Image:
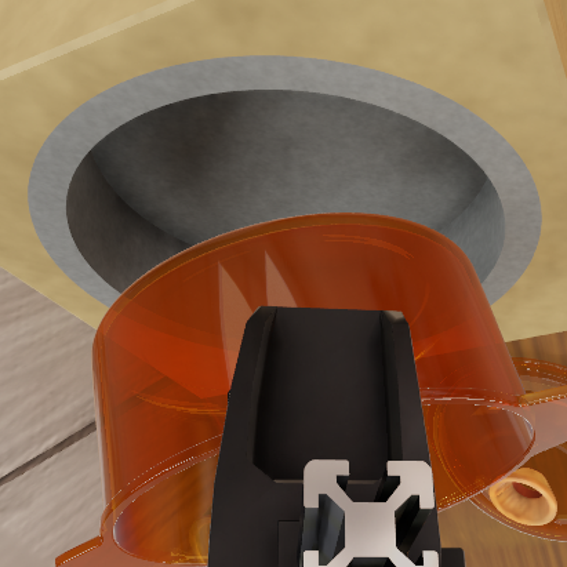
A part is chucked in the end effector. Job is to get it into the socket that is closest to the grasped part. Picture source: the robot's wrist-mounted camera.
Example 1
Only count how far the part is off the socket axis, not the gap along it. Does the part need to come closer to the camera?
Yes.
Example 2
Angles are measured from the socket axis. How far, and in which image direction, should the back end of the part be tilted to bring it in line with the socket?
15° to the left
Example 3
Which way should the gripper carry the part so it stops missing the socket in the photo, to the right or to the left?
It should carry it to the left.
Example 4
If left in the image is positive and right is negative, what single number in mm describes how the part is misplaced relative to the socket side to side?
-0.7 mm
